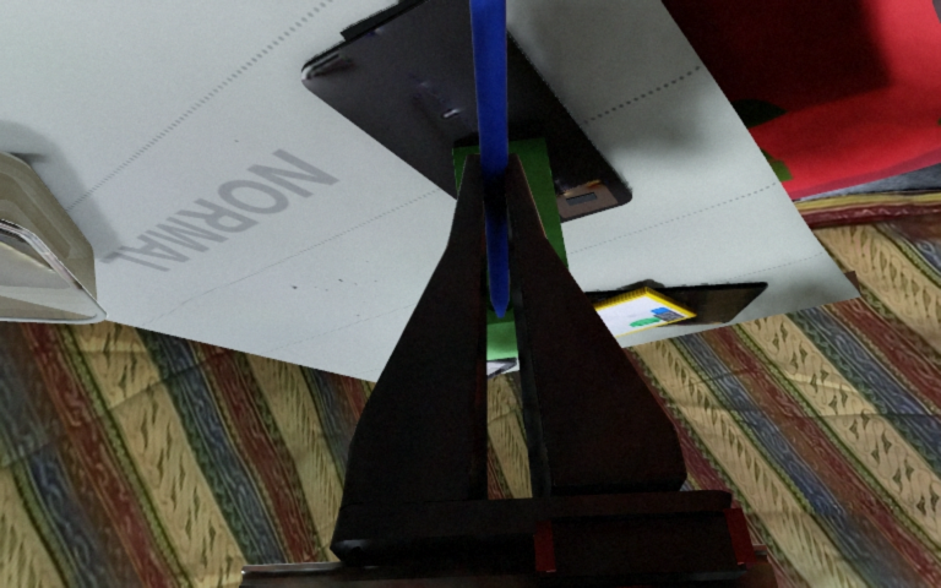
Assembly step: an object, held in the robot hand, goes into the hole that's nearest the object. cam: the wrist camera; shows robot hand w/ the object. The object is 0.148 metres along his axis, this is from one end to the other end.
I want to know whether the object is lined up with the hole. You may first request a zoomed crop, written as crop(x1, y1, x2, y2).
crop(420, 260, 570, 410)
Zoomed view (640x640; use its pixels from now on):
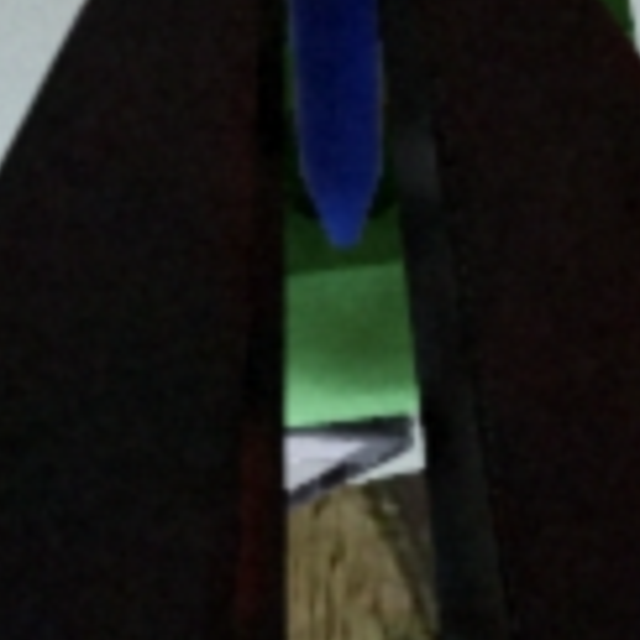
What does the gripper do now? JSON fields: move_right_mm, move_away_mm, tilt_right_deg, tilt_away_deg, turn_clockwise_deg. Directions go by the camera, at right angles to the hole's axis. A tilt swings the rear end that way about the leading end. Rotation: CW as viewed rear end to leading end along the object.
{"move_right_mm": -0.3, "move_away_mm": 8.4, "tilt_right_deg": 1, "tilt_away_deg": -8, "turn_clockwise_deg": 0}
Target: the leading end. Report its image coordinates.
[344, 241]
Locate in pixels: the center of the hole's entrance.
[341, 156]
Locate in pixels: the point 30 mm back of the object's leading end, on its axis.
[336, 40]
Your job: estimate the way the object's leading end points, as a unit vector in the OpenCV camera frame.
[0.06, 0.49, 0.87]
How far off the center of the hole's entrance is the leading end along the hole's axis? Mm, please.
3.6 mm
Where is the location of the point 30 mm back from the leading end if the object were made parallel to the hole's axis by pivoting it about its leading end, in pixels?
[345, 93]
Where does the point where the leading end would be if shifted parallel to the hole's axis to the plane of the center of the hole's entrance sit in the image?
[344, 256]
